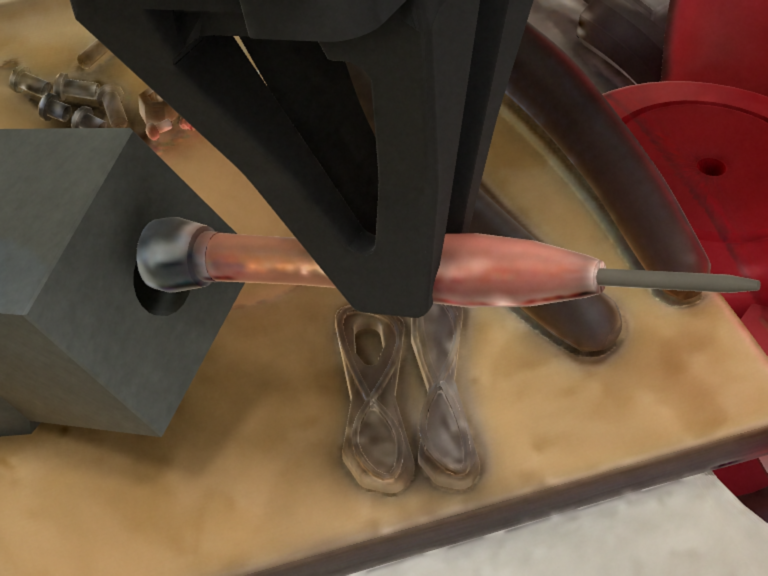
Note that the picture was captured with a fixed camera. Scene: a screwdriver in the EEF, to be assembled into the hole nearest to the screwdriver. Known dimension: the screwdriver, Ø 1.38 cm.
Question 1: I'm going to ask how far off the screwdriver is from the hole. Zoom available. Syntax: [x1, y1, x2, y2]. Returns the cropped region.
[30, 30, 390, 390]
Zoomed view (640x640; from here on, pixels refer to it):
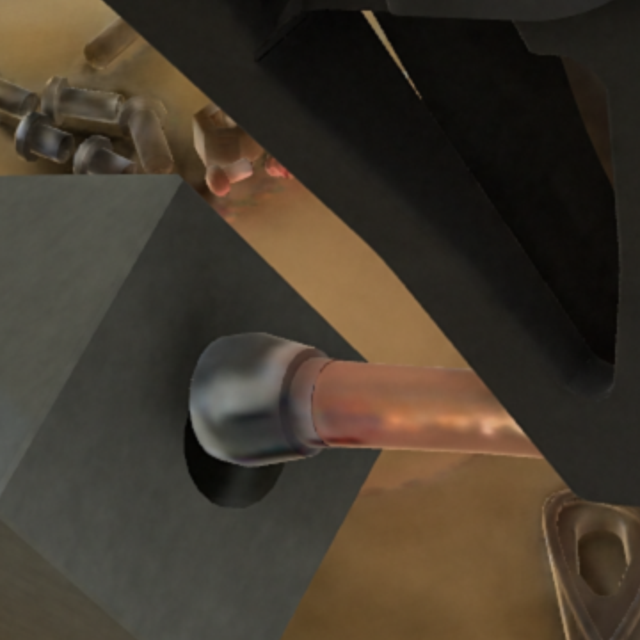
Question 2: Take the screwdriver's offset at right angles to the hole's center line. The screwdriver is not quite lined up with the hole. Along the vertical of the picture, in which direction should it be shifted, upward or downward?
Downward
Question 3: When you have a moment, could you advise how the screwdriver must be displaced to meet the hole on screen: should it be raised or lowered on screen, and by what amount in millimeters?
Lowered, 4.4 mm
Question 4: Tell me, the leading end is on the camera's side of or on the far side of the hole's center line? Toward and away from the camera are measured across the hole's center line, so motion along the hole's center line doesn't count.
Camera's side
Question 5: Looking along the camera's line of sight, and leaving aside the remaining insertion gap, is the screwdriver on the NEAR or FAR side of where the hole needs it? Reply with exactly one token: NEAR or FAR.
NEAR
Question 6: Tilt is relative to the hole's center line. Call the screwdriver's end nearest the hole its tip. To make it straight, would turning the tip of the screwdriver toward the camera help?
No
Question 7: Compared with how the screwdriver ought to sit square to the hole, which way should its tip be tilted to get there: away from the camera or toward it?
Away from the camera
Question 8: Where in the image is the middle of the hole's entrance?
(236, 440)
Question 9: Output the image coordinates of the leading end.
(211, 397)
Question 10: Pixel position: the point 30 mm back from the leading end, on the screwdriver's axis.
(455, 409)
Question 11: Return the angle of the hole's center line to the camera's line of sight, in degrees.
41°
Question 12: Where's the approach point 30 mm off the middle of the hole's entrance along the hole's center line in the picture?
(432, 451)
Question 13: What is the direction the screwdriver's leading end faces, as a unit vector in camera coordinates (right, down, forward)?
[-0.86, -0.05, 0.50]
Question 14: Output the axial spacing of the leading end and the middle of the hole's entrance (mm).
3.7 mm
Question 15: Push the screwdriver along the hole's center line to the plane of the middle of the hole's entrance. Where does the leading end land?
(188, 396)
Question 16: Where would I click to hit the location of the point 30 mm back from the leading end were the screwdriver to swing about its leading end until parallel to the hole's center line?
(409, 406)
